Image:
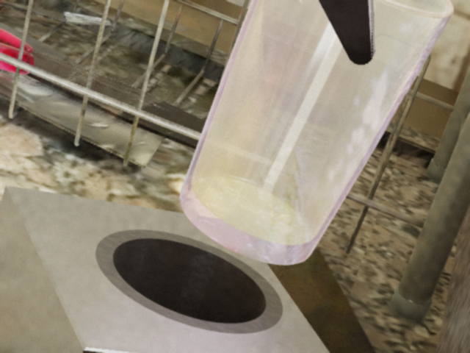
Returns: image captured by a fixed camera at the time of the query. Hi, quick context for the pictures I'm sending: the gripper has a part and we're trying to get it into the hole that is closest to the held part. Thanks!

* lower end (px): (243, 227)
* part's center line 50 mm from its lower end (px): (297, 114)
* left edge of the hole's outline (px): (114, 250)
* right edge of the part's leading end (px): (308, 256)
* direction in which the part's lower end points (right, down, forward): [-0.40, 0.85, 0.36]
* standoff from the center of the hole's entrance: 25.1 mm
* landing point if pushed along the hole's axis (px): (222, 283)
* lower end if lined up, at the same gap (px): (211, 222)

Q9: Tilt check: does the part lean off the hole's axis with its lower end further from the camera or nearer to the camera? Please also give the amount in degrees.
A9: 0°

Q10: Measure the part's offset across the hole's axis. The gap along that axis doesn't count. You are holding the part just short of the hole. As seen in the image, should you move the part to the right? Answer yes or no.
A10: No

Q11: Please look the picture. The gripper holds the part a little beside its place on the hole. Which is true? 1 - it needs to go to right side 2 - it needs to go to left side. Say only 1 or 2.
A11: 2

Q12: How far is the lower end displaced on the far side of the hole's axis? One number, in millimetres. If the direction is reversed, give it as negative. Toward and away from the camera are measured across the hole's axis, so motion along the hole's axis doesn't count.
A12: 7.4

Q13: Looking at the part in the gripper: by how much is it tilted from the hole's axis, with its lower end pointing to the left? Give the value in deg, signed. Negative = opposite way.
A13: 4

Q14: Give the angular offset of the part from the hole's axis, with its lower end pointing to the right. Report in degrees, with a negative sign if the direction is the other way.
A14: -4
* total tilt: 4°
